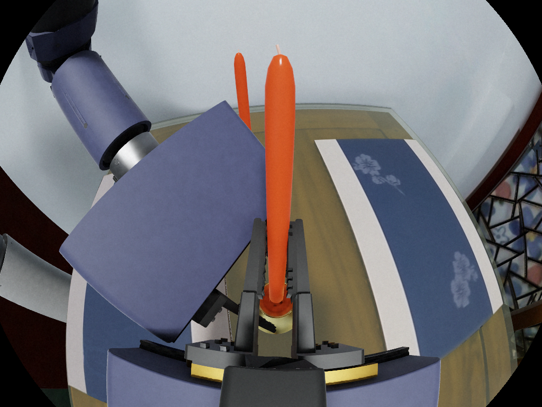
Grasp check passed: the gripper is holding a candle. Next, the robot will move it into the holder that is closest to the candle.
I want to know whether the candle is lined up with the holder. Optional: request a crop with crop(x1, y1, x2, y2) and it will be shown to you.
crop(230, 260, 330, 360)
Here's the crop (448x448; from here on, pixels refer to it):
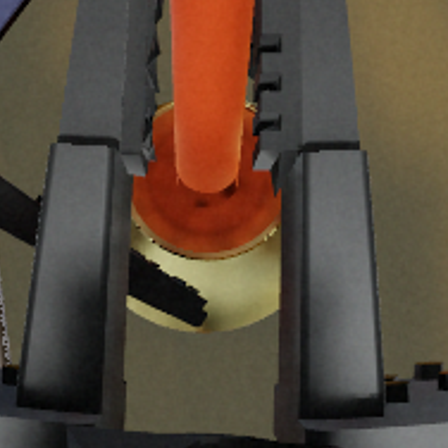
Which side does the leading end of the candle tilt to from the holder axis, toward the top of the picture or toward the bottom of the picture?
Down
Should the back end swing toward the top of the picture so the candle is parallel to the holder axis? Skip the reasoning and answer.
No
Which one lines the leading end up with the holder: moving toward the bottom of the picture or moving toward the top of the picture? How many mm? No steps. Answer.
0 mm
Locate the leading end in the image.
(207, 166)
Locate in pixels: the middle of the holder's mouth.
(208, 175)
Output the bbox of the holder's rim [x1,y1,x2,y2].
[131, 103, 284, 249]
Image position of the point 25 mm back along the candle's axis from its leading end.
(209, 107)
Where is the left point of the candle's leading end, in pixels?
(176, 166)
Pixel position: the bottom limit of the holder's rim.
(208, 249)
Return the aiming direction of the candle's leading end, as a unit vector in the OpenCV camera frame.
[0.01, 0.76, 0.65]
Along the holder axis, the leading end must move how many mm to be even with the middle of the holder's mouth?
Unclear from nearly end-on: probably 1 to 21 mm. A side view would settle it.
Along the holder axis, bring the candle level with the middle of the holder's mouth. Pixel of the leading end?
(206, 177)
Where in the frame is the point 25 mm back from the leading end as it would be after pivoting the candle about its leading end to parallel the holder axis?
(209, 141)
